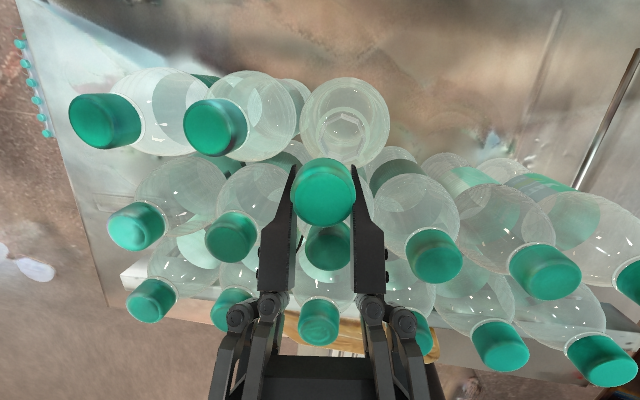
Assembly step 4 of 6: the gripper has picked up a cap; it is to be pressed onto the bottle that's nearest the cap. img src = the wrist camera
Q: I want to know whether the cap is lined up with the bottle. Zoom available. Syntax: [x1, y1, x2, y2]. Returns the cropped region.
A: [220, 80, 440, 300]
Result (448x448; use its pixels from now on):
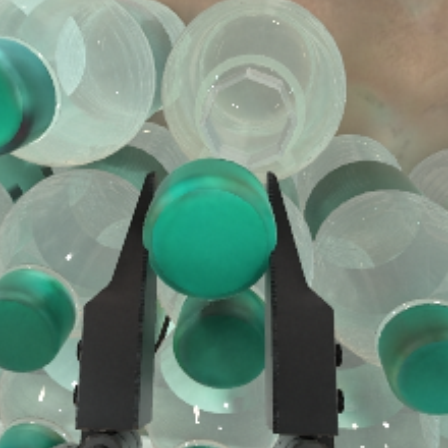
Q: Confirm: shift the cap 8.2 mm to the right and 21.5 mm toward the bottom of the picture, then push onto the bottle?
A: Not yet. That move goes the wrong way. Swing the cap's tail end 3 degrees to the left, pivoting on its leading end. Shift the cap 8.2 mm to the right and 21.5 mm toward the top of the picture. Then push it straight on.
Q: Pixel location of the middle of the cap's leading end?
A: (211, 217)
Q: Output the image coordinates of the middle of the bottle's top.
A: (247, 123)
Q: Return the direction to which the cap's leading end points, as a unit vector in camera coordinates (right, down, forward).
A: [0.04, -0.39, 0.92]
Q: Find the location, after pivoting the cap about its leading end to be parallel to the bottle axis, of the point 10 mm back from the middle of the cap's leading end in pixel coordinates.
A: (207, 231)
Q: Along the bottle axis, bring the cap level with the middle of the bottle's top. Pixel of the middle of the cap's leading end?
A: (215, 201)
